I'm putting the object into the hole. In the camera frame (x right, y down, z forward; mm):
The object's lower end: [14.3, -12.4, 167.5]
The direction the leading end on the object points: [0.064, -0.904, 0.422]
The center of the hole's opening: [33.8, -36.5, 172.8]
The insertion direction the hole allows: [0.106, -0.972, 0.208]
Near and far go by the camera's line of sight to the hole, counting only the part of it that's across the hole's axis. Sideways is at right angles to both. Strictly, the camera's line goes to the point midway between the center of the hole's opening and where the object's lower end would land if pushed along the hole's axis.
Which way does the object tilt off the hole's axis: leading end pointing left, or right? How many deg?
Left, 4°
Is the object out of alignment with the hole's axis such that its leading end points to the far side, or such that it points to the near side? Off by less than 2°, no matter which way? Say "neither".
Far side
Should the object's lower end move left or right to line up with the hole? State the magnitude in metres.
Right, 0.0167 m
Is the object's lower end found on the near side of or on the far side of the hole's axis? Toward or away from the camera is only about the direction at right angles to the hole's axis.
Near side
